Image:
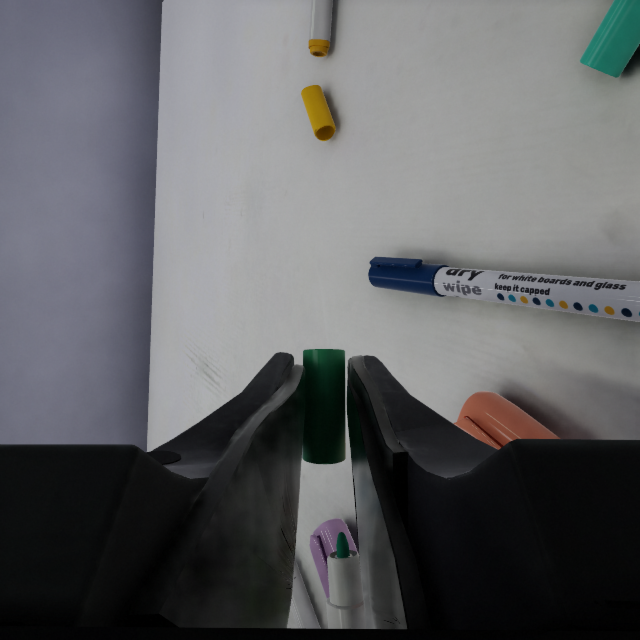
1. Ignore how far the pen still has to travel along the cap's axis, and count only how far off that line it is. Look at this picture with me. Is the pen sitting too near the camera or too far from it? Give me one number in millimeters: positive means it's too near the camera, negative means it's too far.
-5.3 mm
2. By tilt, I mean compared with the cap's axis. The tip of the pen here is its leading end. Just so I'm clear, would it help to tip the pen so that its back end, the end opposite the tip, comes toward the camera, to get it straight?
No
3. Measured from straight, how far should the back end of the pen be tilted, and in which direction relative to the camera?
3°, away from the camera
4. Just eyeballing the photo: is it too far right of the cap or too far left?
It's too far right.
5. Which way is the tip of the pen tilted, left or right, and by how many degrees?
Left, 5 degrees
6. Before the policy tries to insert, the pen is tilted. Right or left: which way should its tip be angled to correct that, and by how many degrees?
Right, 5 degrees
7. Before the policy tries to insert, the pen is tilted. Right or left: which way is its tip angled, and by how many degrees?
Left, 5 degrees
